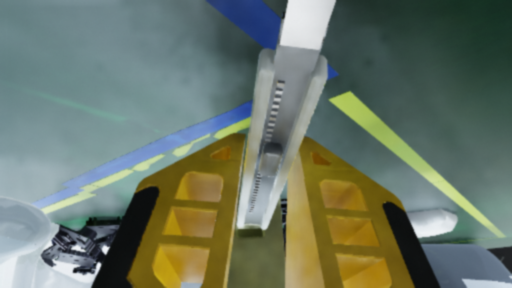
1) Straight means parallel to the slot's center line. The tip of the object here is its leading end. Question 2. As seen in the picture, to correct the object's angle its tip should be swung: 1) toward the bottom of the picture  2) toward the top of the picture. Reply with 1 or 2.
2

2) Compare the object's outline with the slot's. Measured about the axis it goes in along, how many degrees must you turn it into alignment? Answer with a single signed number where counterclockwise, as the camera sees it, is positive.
+8 degrees
